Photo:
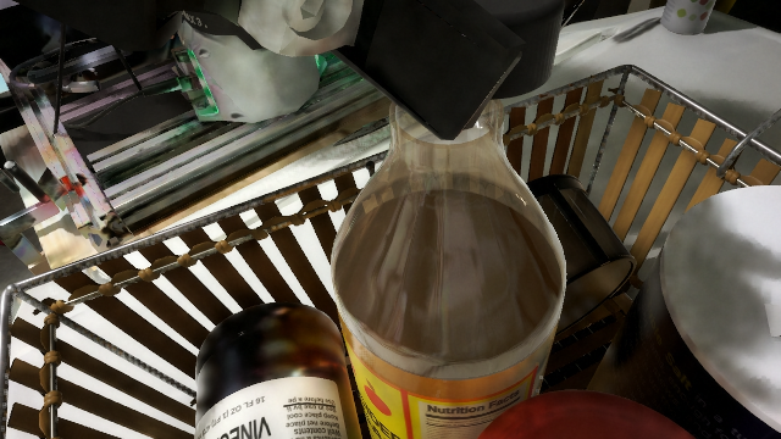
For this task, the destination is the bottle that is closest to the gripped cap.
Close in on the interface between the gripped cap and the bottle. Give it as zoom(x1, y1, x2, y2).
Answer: zoom(350, 0, 630, 280)
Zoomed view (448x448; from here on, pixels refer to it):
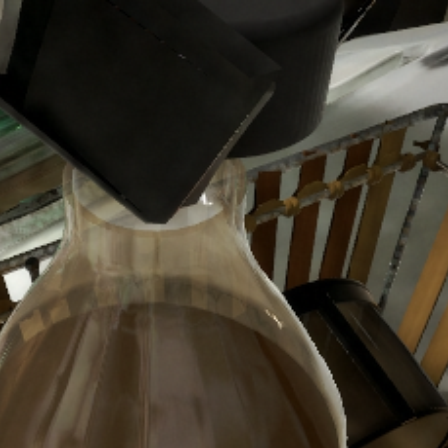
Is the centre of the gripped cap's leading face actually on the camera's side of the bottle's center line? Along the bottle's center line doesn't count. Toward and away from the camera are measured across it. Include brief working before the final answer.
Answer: Lower end at (198, 97), bottle at (154, 176)
Gap along the axis ≈ 14.9 mm
Pushed straight on, it lands at (192, 196)
Its miss has a component of 19.4 px towards the camera
Scale that way ≈ 4.41 px/mm
Offset = 19.4 / 4.41 = 4.4 mm
Final answer: yes
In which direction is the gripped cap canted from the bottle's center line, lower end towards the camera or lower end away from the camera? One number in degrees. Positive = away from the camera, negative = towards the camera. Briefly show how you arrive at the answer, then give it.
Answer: If it were straight, the gripped cap would be seen about 59° from end-on
It's seen about 64° from end-on
Its back end leans 64 - 59 = 5° away from the camera, so its lower end points towards the camera
Final answer: -5
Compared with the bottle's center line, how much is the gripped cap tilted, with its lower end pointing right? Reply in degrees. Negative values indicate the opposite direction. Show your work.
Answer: Lower end at (198, 97)
10 mm back along its center line: (208, 14)
If it were straight, that would be at (203, 17)
The difference has a component of 4.9 px right
At about 9.0 px/mm, that's 4.9 / 9.0 = 0.5 mm
Its back end leans asin(0.5 / 10) = 3° that way, so its lower end points left
Final answer: -3
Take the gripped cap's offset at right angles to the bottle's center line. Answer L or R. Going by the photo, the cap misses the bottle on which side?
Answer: R
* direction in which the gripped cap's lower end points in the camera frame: [0.00, 0.73, 0.68]
